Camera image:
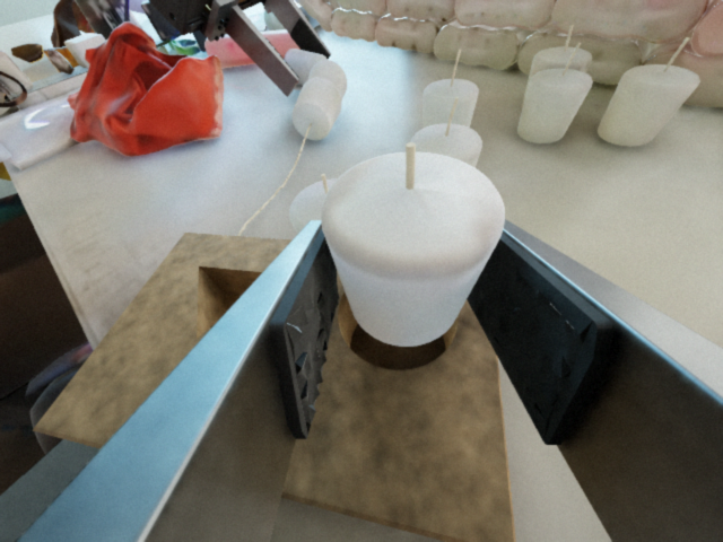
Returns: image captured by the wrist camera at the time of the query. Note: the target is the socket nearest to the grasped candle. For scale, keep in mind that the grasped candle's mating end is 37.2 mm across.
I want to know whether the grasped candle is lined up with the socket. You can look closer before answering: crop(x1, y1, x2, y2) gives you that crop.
crop(150, 110, 560, 520)
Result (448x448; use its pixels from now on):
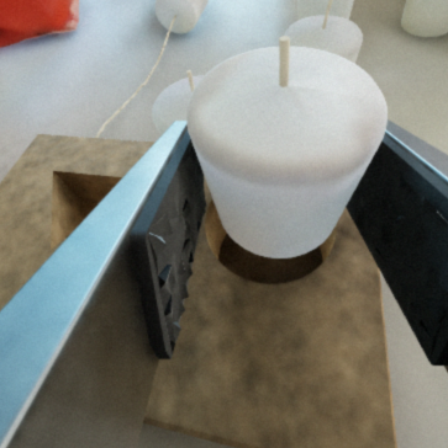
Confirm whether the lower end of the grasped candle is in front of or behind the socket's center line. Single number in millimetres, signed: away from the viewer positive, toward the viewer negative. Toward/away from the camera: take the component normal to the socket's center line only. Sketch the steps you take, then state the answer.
Leading end at [276, 205], socket at [269, 218]
Gap along the axis ≈ 2.7 mm
Pushed straight in, it lands at [276, 210]
Its miss has a component of 8.2 px away from the viewer
Scale that way ≈ 2.95 px/mm
Offset = 8.2 / 2.95 = 2.8 mm
=> 2.8
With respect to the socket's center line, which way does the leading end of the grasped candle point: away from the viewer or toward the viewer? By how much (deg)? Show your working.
Leading end at [276, 205]
50 mm back along its center line: [286, 41]
If it were straight, that would be at [280, 44]
The difference has a component of 2.6 px away from the viewer
At about 3.33 px/mm, that's 2.6 / 3.33 = 0.8 mm
Its top leans asin(0.8 / 50) = 1° that way, so its leading end points toward the viewer
=> toward, 1°
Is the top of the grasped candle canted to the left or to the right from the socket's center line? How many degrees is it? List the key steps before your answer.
Leading end at [276, 205]
50 mm back along its center line: [286, 41]
If it were straight, that would be at [280, 44]
The difference has a component of 6.4 px to the right
At about 6.3 px/mm, that's 6.4 / 6.3 = 1.0 mm
Its top leans asin(1.0 / 50) = 1° that way, so its leading end points to the left
=> right, 1°
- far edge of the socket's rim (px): [269, 167]
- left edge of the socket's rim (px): [205, 217]
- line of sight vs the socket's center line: 29°
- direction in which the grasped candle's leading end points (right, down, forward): [0.08, 0.61, 0.79]
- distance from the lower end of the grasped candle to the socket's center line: 3.5 mm
